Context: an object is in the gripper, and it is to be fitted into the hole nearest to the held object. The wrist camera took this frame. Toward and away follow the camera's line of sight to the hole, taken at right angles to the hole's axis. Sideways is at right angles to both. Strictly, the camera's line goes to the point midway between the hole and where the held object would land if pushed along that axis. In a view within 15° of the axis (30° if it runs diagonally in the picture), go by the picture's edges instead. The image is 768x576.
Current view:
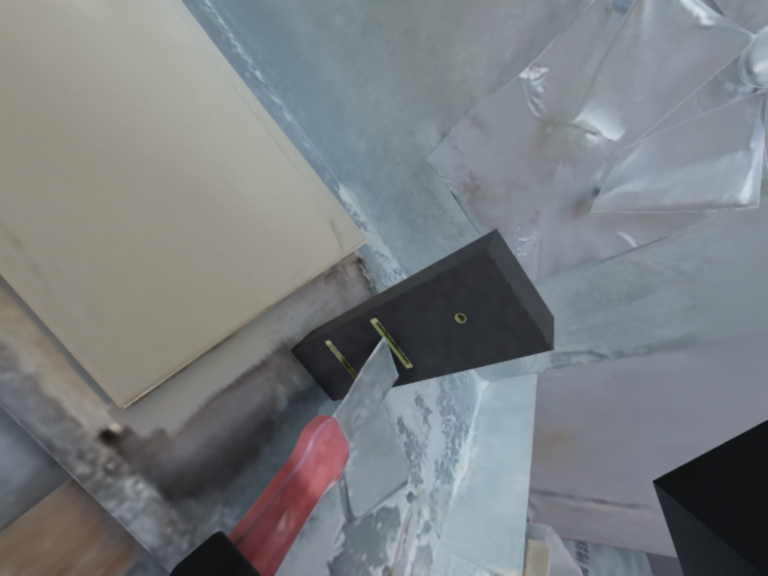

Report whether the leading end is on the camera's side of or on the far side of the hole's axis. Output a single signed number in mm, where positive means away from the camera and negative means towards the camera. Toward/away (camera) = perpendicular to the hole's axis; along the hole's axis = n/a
2.9
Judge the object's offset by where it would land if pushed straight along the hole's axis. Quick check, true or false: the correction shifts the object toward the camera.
True
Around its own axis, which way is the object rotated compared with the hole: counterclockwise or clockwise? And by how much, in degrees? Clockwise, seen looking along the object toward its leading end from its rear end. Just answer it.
21.6° clockwise
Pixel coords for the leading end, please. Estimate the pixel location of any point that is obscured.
(391, 356)
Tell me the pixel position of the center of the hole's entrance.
(391, 343)
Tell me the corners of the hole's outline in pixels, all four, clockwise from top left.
(372, 324), (378, 321), (410, 363), (404, 365)
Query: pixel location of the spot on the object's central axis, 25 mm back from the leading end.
(370, 386)
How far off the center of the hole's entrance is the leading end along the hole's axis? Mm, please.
5.5 mm
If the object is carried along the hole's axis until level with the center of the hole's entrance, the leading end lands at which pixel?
(395, 350)
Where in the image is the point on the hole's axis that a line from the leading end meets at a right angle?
(387, 349)
